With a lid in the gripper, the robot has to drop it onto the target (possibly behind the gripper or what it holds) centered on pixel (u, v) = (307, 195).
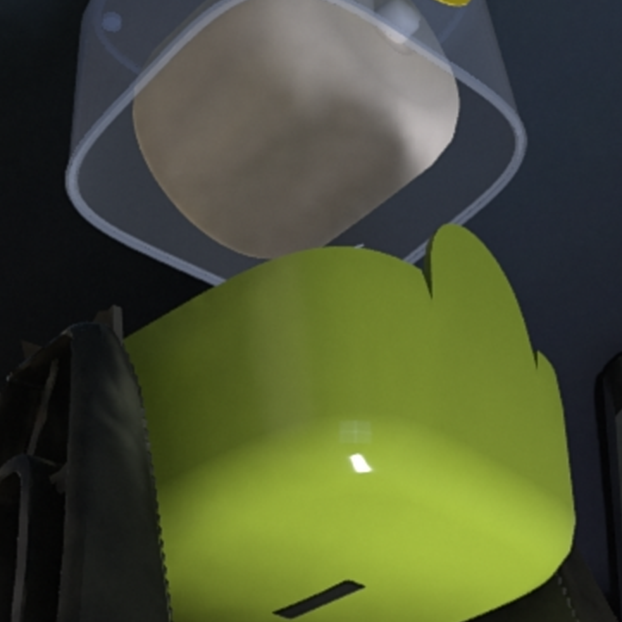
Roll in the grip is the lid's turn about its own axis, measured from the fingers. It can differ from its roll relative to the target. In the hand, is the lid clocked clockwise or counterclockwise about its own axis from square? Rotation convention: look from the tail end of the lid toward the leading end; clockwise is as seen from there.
clockwise

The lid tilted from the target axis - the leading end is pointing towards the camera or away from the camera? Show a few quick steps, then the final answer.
Leading end at [294, 328]
30 mm back along its center line: [317, 592]
If it were straight, that would be at [317, 582]
The difference has a component of 11.4 px away from the camera
At about 5.09 px/mm, that's 11.4 / 5.09 = 2.2 mm
Its tail end leans asin(2.2 / 30) = 4° that way, so its leading end points towards the camera
=> towards

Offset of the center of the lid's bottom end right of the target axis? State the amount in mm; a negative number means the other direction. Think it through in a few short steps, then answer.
Leading end at [294, 328], target at [307, 195]
Gap along the axis ≈ 25.2 mm
Pushed straight on, it lands at [279, 157]
Its miss has a component of 24.5 px left
Scale that way ≈ 8.55 px/mm
Offset = 24.5 / 8.55 = 2.9 mm
=> -2.9

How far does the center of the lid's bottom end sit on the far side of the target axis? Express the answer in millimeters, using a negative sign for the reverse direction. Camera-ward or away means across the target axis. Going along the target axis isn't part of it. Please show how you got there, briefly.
Leading end at [294, 328], target at [307, 195]
Gap along the axis ≈ 25.2 mm
Pushed straight on, it lands at [279, 157]
Its miss has a component of 39.6 px towards the camera
Scale that way ≈ 6.0 px/mm
Offset = 39.6 / 6.0 = 6.6 mm
=> -6.6
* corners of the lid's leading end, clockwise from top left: [111, 399], [443, 211], [494, 250], [169, 425]
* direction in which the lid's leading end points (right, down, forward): [-0.14, -0.83, 0.54]
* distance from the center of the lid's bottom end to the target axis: 7.2 mm
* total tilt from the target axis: 4 degrees
